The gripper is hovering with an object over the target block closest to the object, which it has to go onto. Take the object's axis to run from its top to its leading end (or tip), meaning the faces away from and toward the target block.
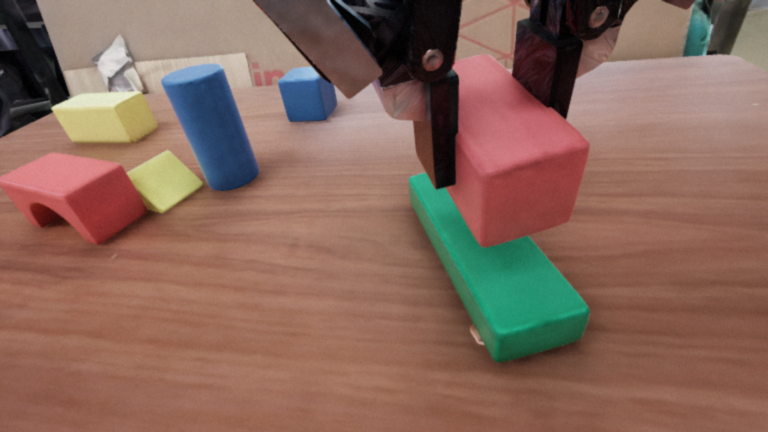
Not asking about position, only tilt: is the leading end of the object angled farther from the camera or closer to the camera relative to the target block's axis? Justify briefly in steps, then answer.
Leading end at (483, 177)
20 mm back along its center line: (485, 128)
If it were straight, that would be at (485, 123)
The difference has a component of 4.2 px closer to the camera
At about 1.36 px/mm, that's 4.2 / 1.36 = 3.1 mm
Its top leans asin(3.1 / 20) = 9° that way, so its leading end points farther from the camera
=> farther
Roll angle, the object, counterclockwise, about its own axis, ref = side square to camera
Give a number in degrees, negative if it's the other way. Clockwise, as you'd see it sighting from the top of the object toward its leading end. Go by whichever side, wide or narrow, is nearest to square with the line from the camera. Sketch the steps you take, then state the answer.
Across its leading end, its midline runs from (444, 188) to (522, 165)
Square to the camera, that would run from (442, 176) to (527, 177)
So it's rolled about 26° counterclockwise
=> 26
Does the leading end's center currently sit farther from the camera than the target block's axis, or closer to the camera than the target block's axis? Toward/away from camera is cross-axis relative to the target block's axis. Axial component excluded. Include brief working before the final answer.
Leading end at (483, 177), target block at (478, 226)
Gap along the axis ≈ 17.6 mm
Pushed straight on, it lands at (482, 217)
Its miss has a component of 9.2 px farther from the camera
Scale that way ≈ 1.66 px/mm
Offset = 9.2 / 1.66 = 5.5 mm
=> farther
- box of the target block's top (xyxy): [406, 161, 595, 336]
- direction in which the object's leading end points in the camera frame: [0.15, 0.69, 0.71]
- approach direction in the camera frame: [0.12, 0.80, 0.59]
